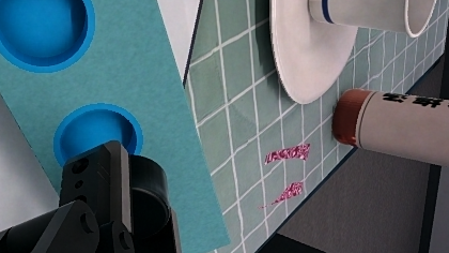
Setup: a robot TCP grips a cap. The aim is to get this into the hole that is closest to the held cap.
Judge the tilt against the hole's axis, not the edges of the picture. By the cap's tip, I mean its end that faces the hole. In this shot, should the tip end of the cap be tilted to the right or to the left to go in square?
It should be tilted to the left.

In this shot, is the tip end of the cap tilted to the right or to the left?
It's tilted to the right.

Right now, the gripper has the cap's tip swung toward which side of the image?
Right

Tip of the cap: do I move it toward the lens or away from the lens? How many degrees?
Away from the lens, 9.7°

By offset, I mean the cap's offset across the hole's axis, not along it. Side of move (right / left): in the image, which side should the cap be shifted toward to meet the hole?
Left

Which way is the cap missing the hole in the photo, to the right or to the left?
It's missing it to the right.

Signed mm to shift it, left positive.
6.9 mm
